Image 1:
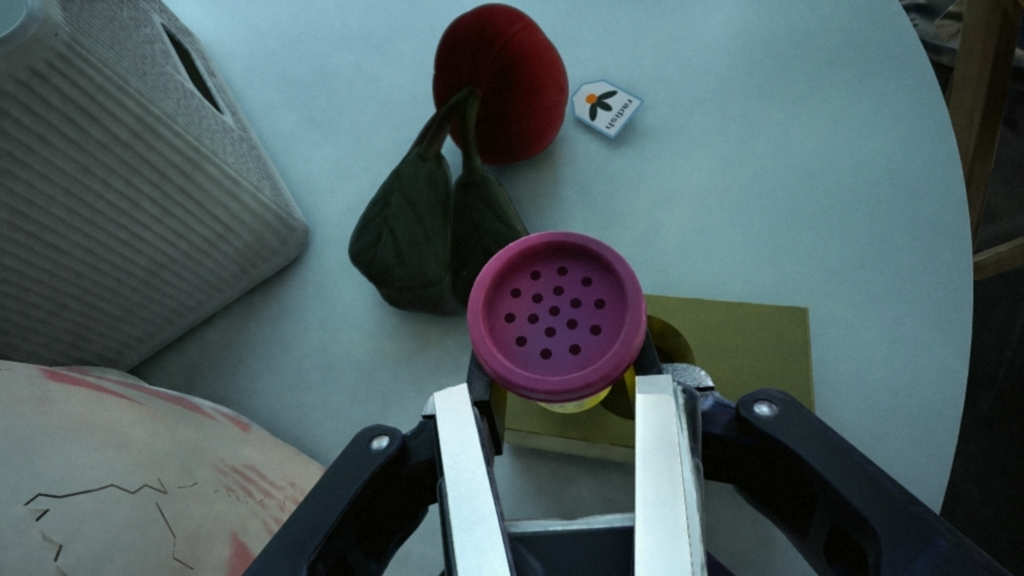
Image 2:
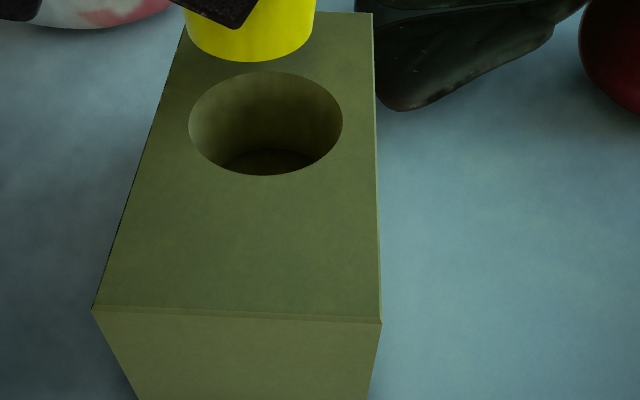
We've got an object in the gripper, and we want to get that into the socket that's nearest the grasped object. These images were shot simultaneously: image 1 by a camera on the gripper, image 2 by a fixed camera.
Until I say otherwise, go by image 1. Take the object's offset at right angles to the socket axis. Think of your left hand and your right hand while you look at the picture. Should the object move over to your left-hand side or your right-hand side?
It should move over to the right-hand side.
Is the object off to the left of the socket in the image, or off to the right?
It's off to the left.
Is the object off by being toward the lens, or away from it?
Toward the lens, 3.2 mm.
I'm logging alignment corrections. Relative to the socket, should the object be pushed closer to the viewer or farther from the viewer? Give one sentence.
It should be pushed farther from the viewer.
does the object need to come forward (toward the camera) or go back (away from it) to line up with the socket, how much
back, 3.2 mm
